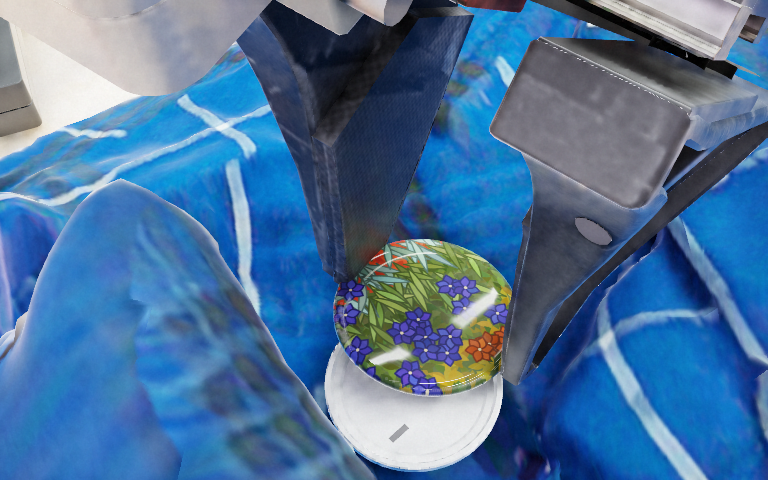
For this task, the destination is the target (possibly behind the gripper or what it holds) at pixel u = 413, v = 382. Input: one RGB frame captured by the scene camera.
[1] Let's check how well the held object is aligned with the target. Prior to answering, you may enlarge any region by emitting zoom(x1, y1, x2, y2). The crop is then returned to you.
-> zoom(170, 20, 630, 480)
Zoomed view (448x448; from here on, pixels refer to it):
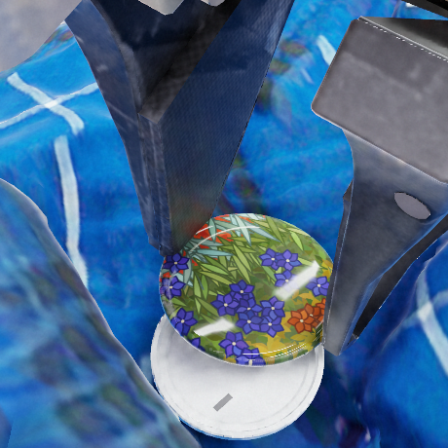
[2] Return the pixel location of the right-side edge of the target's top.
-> [325, 359]
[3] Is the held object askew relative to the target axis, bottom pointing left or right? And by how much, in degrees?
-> Left, 4°
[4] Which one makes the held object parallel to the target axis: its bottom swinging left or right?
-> Right
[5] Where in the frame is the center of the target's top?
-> [237, 353]
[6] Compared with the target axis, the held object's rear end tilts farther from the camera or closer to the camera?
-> Farther
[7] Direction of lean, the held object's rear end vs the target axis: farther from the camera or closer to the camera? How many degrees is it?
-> Farther, 9°
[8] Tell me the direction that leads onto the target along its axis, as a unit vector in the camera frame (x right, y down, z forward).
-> [0.00, 0.52, 0.86]
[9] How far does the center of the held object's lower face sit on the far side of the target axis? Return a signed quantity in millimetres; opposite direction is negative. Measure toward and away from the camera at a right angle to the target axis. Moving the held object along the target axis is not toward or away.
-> 12.8
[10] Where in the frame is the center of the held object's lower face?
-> [249, 289]
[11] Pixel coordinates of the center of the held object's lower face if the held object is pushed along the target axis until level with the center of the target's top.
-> [248, 305]
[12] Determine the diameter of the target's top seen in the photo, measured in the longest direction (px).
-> 174 px
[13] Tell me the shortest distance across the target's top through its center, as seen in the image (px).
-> 161 px
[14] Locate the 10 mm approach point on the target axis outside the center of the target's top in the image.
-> [238, 335]
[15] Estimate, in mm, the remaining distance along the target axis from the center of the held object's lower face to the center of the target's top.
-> 8.9 mm
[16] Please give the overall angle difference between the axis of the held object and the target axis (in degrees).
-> 9°
